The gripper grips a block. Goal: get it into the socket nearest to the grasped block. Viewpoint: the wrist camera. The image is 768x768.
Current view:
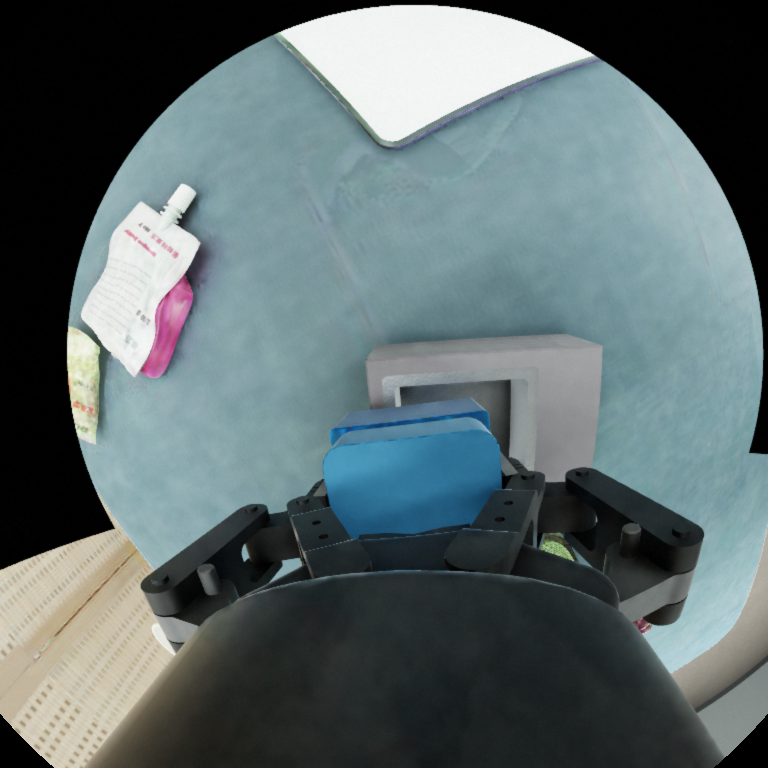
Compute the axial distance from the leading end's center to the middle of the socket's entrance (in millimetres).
7.8
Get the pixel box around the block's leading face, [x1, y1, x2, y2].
[346, 396, 481, 524]
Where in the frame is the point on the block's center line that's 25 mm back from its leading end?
(417, 483)
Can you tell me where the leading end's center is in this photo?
(417, 465)
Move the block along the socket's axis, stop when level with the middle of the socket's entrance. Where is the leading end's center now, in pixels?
(417, 458)
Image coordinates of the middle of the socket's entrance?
(464, 445)
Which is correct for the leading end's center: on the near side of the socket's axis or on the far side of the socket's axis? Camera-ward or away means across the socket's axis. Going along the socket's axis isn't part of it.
Far side
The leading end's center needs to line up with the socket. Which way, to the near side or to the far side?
Near side
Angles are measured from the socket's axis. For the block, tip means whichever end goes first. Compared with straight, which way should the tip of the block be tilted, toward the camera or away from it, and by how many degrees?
Toward the camera, 8°
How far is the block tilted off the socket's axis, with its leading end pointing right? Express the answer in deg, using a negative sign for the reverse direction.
-2
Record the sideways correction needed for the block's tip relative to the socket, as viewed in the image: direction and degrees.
Right, 2°
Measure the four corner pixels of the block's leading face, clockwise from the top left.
(346, 412), (472, 396), (481, 511), (365, 524)
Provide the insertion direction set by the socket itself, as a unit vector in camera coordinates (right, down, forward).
[0.10, -0.25, 0.96]
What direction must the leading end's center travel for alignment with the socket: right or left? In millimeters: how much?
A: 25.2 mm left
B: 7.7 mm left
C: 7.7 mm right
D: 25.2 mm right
D
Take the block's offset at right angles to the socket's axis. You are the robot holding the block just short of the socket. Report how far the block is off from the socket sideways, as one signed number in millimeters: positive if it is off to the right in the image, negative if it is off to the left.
-25.2 mm
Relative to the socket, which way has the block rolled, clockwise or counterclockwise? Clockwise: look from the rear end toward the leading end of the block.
Counterclockwise
